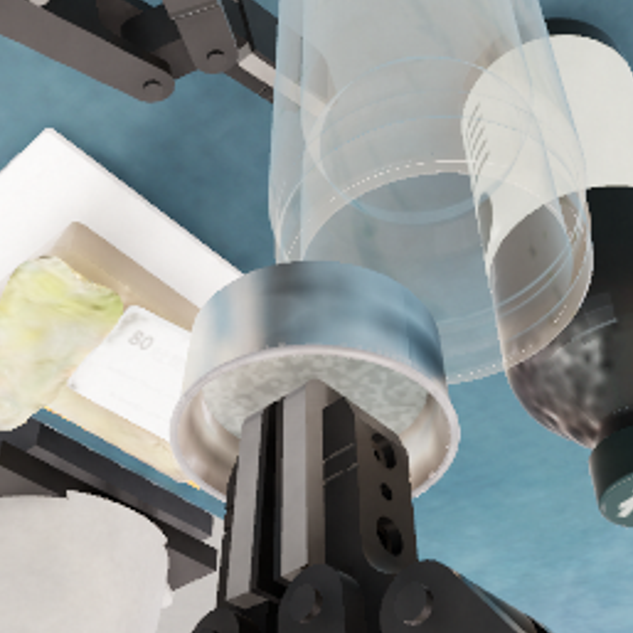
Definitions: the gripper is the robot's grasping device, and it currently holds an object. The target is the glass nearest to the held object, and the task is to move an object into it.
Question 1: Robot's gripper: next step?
Shift the object 23.9 mm right and 2.5 mm towards the camera. Then push it straight in.
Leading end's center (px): (316, 353)
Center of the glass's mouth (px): (435, 288)
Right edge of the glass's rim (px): (573, 280)
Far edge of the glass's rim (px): (434, 377)
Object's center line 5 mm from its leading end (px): (316, 373)
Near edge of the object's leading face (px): (303, 259)
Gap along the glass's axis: 13.0 mm
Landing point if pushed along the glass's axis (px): (316, 304)
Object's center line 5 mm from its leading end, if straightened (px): (316, 373)
